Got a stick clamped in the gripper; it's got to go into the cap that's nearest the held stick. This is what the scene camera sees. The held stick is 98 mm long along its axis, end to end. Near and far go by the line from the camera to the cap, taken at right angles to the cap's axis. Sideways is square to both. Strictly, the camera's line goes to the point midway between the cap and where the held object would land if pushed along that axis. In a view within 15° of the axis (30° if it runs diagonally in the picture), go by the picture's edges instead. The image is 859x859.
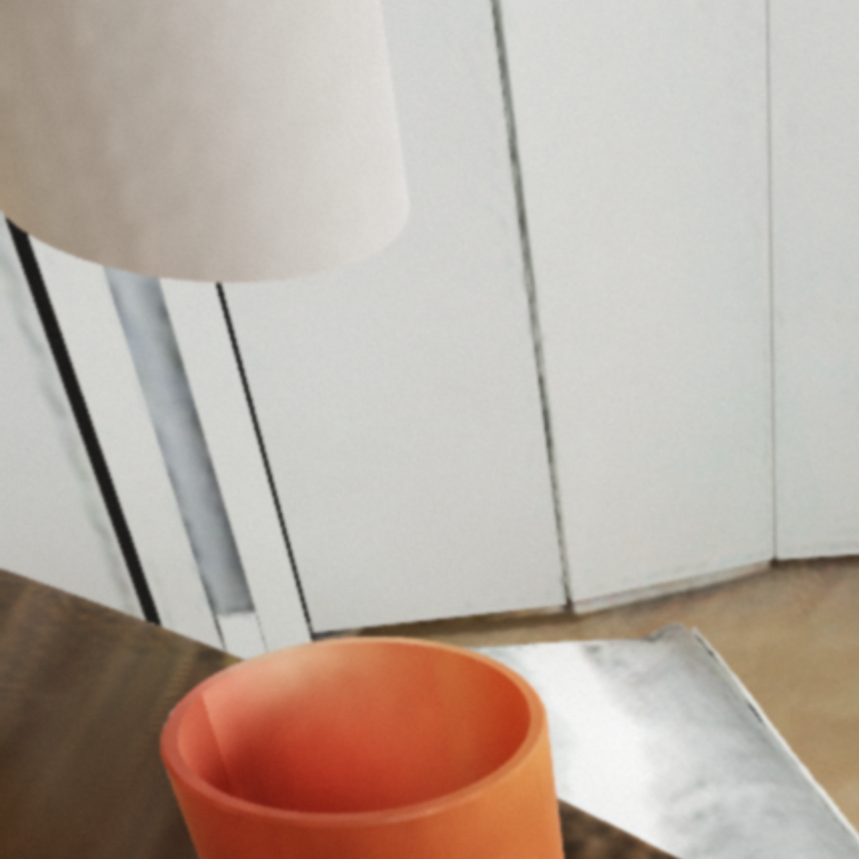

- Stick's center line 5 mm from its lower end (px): (185, 98)
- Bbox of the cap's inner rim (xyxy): [178, 642, 531, 813]
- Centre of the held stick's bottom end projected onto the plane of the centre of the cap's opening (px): (322, 648)

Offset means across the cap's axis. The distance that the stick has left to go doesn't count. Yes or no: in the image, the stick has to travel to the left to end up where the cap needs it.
No
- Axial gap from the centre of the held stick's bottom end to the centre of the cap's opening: 32 mm
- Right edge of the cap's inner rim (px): (528, 701)

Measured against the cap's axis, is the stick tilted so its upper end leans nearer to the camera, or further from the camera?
Nearer

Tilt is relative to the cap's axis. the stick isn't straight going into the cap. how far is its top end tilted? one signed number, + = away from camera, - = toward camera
-11°

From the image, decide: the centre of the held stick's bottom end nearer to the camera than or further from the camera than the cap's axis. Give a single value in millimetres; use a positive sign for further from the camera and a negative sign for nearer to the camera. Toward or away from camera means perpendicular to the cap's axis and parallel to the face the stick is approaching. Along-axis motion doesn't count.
12
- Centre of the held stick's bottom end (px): (208, 187)
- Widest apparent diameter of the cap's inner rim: 353 px
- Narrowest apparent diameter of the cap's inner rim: 169 px
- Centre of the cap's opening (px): (361, 720)
